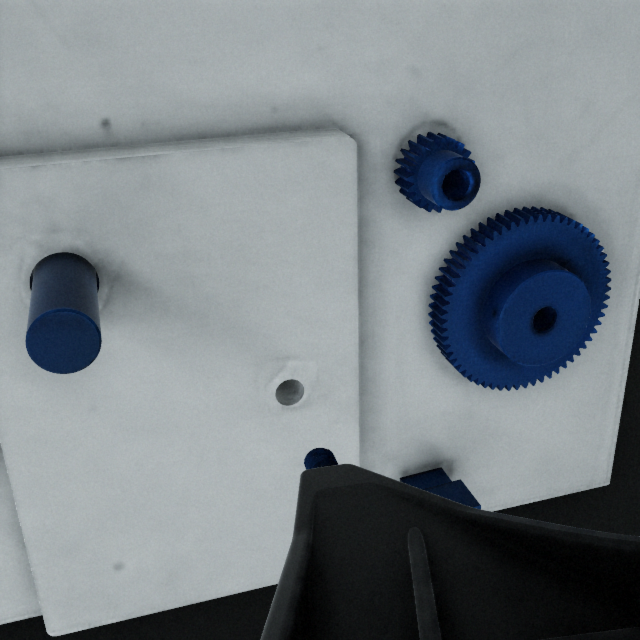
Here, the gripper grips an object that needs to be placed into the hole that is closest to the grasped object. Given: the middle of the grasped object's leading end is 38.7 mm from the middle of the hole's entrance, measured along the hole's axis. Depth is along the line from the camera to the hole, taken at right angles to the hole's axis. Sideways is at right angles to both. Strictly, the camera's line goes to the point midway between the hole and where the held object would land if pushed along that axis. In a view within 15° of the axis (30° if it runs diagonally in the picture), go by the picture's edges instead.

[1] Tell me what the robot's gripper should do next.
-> Swing the object's tail end 2 deg to the right and 9 deg further from the camera, pivoting on its leading end. Move the object 1.4 mm to the right and 2.1 mm further from the camera. Then push it straight in.

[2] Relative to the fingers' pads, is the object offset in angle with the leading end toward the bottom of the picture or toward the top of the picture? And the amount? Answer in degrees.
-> Can't tell exactly from this view: probably between 13 deg up and 19 deg down. I'd look again from closer, or from another side.
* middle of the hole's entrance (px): (290, 392)
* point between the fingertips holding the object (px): (334, 492)
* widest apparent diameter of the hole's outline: 29 px
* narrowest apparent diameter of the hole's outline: 24 px
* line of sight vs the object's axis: 30 deg
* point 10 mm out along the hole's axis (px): (298, 409)
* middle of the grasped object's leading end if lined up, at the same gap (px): (327, 463)
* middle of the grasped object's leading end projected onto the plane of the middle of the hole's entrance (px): (283, 389)
